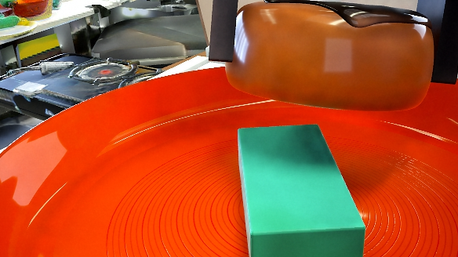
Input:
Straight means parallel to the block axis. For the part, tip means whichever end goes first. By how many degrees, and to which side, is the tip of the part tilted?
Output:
7° to the left

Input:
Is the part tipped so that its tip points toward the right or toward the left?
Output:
Its tip points toward the left.

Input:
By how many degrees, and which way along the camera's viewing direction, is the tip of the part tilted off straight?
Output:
14° toward the camera

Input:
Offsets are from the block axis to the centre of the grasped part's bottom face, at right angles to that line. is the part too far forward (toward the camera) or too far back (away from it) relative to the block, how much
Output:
too far back, 19.5 mm

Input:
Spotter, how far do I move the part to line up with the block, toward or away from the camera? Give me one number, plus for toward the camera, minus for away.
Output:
+19.5 mm

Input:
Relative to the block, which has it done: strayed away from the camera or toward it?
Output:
away

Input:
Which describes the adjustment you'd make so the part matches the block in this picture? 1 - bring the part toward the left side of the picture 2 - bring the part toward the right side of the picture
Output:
1

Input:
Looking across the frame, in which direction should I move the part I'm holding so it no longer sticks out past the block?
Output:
To the left.

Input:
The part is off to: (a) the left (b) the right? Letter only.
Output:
b
